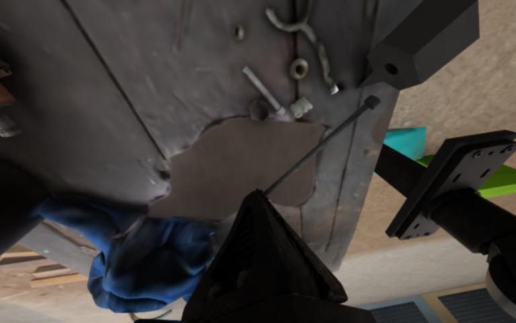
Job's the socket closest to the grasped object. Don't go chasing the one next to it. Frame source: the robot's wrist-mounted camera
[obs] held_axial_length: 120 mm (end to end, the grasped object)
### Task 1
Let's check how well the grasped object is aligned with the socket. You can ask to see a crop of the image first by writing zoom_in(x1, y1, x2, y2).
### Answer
zoom_in(320, 30, 460, 170)
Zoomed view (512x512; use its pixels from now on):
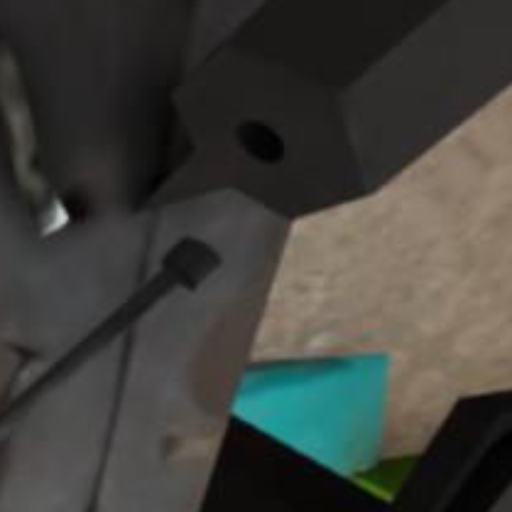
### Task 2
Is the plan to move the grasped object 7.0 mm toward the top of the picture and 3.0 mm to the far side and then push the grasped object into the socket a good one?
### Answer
Yes. It's already straight, so go ahead.
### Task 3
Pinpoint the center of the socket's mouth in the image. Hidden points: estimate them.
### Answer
[259, 141]
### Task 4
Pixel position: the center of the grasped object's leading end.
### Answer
[202, 250]
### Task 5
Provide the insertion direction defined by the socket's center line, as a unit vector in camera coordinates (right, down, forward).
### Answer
[0.67, -0.65, -0.34]
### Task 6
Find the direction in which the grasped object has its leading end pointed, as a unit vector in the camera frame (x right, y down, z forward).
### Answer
[0.67, -0.68, -0.32]
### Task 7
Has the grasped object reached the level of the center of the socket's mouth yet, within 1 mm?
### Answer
No
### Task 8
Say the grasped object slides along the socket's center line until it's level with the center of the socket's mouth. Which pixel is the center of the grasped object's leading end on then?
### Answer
[304, 163]
